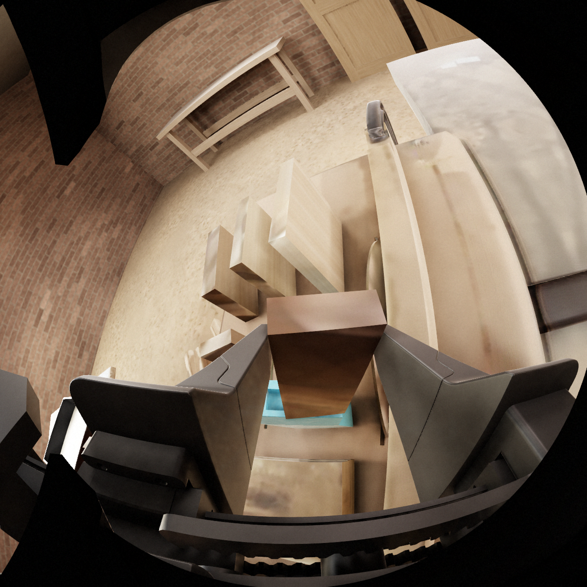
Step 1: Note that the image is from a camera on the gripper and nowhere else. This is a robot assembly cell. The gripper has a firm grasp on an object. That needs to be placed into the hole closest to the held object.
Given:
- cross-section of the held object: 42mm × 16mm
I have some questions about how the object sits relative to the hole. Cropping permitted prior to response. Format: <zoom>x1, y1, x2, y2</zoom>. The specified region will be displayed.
<zoom>210, 290, 420, 500</zoom>
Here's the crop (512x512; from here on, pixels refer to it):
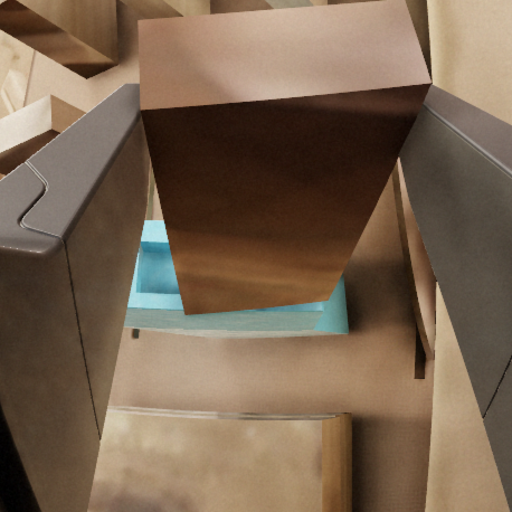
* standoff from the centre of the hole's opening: 5 mm
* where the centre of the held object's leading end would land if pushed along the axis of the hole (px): (253, 287)
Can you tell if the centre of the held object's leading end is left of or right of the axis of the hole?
right
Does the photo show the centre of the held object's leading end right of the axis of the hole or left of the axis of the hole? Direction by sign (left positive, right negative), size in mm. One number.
-14
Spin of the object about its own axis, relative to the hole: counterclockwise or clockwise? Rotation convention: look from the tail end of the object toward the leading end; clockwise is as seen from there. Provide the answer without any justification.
counterclockwise
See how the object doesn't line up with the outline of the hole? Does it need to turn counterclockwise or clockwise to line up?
clockwise
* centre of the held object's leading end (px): (254, 283)
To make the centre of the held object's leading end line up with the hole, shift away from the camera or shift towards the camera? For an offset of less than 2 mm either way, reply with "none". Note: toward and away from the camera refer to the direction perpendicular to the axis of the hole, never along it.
away
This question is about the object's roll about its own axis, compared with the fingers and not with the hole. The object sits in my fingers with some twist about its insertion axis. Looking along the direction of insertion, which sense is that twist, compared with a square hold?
Counterclockwise
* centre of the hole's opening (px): (207, 269)
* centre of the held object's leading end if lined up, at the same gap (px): (207, 264)
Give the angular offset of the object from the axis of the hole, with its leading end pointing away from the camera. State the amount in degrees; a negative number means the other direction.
-1
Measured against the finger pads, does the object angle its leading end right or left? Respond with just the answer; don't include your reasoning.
right
